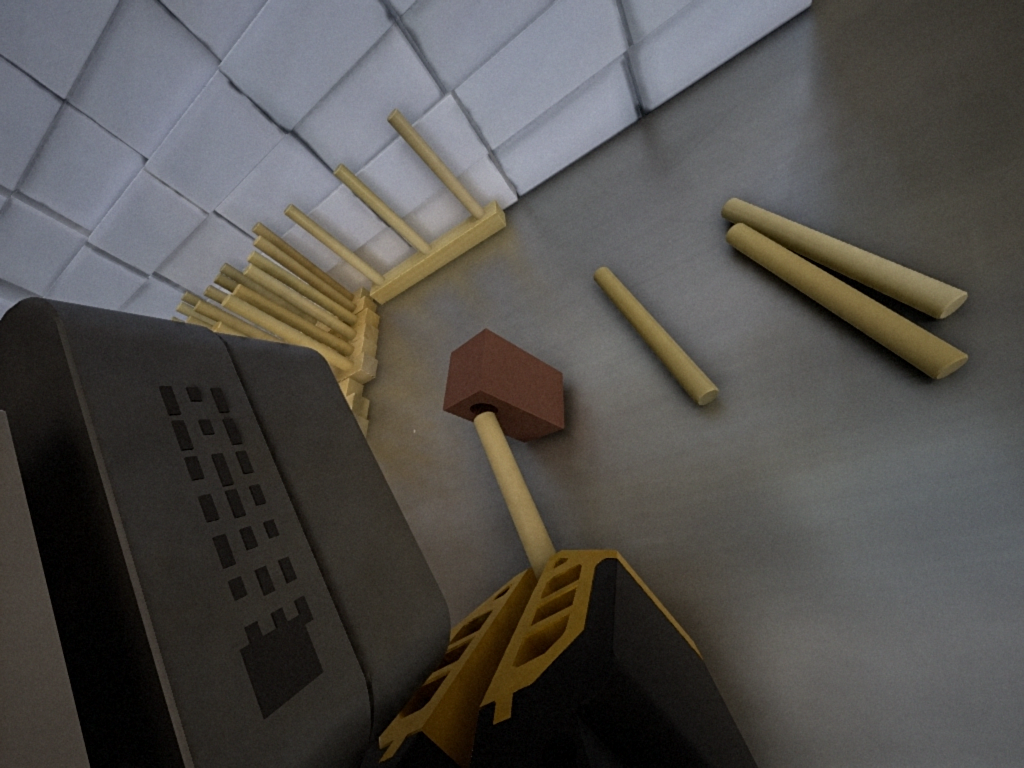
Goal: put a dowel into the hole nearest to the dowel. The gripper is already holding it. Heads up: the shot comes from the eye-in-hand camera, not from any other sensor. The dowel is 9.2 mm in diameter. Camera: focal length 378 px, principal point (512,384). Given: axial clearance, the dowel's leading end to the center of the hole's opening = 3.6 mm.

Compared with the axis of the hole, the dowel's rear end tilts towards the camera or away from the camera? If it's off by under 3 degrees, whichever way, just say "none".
towards
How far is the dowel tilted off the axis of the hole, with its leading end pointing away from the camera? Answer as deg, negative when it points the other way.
+6
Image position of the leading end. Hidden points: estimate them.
(483,417)
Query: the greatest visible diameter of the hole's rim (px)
28 px
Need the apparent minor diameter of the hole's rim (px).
13 px
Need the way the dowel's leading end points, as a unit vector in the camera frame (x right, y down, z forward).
[-0.38, -0.77, 0.52]
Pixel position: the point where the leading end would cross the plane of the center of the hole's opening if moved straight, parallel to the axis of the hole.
(484,409)
